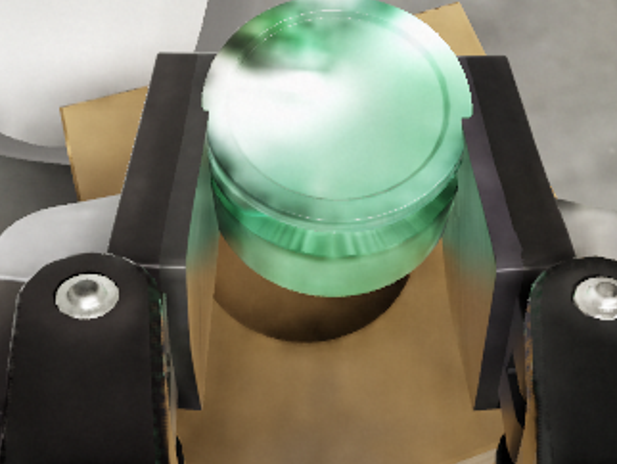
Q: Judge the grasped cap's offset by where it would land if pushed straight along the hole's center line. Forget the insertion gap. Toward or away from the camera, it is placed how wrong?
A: Too much toward the camera

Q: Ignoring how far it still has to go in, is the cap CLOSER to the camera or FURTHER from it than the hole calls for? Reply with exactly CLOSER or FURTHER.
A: CLOSER

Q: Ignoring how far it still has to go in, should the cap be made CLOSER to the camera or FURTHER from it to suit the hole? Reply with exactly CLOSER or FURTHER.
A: FURTHER

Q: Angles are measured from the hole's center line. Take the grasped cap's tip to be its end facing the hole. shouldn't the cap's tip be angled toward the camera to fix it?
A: no

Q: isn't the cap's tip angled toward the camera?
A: yes

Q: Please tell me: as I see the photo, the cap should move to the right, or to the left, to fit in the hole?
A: To the left

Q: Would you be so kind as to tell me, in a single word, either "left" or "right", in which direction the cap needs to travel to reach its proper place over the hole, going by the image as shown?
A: left
